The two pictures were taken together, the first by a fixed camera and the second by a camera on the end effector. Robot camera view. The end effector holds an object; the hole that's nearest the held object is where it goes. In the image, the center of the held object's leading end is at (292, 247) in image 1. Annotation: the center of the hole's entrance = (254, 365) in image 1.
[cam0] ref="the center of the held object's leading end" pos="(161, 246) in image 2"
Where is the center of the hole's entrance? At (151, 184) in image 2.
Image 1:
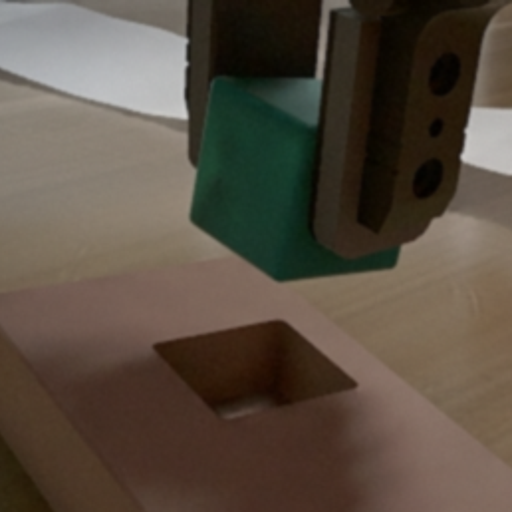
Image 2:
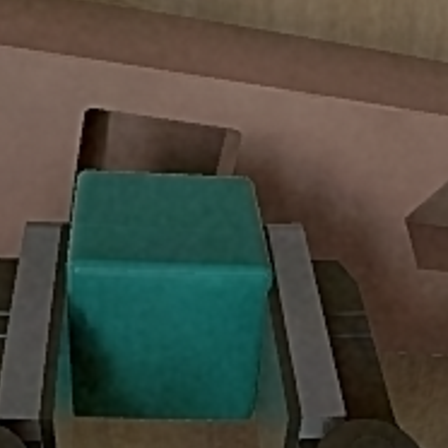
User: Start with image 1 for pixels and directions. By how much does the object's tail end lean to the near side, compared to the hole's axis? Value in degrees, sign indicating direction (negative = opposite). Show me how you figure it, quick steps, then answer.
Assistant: Leading end at (292, 247)
20 mm back along its center line: (315, 134)
If it were straight, that would be at (303, 134)
The difference has a component of 2.6 px to the far side
At about 2.0 px/mm, that's 2.6 / 2.0 = 1.3 mm
Its tail end leans asin(1.3 / 20) = 4° that way, so its leading end points to the near side
Answer: -4
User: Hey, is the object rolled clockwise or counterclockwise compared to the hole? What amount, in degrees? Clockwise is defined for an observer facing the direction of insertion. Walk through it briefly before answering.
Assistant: Across its leading end, its midline runs from (228, 253) to (350, 241)
Matched to the hole, that would run from (223, 249) to (355, 245)
So it's rolled about 6° counterclockwise
Answer: counterclockwise, 6 degrees
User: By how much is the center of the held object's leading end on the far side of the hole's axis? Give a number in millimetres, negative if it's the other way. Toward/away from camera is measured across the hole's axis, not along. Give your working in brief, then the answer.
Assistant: Image 1: leading end at (292, 247), hole at (254, 365)
Image 2: leading end at (161, 246), hole at (151, 184)
Let g be the gap along the axis, d the offset away from image 1's camera, and s the offset to the right in image 1
s ≈ 4.6 mm
In image 1 it looks 20.6 mm out along the axis: 0.87 g + 0.5 d - 0.01 s = 20.6
In image 2 it looks 9.6 mm out along the axis: 0.59 g - 0.54 d - 0.61 s = 9.6
Solving: g = 22.7 mm, d = 1.8 mm
Answer: 1.8
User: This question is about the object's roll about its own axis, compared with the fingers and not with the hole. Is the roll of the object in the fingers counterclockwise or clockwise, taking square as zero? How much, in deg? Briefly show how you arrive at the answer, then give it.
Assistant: Across its leading end, its midline runs from (228, 253) to (350, 241)
Square in the fingers, that would run from (230, 254) to (348, 240)
So it's rolled about 2° clockwise
Answer: clockwise, 2 degrees
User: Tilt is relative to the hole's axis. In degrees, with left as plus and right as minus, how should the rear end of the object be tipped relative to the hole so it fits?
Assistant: +6°
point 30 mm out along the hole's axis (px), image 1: (268, 208)
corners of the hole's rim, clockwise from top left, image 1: (148, 344), (282, 318), (361, 386), (221, 420)
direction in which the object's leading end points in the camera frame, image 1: [-0.21, 0.88, 0.42]
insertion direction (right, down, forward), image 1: [-0.12, 0.87, 0.48]
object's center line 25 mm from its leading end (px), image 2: (165, 348)
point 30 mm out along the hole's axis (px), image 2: (150, 299)
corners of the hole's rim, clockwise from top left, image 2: (85, 106), (243, 130), (211, 253), (67, 234)
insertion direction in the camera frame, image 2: [-0.10, -0.53, 0.84]
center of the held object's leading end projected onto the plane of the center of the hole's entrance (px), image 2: (161, 163)
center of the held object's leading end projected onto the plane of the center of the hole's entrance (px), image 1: (280, 362)
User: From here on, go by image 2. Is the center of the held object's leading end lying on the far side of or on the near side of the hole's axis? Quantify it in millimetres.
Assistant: near side, 4.6 mm
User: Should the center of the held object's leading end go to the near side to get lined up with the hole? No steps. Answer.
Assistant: no
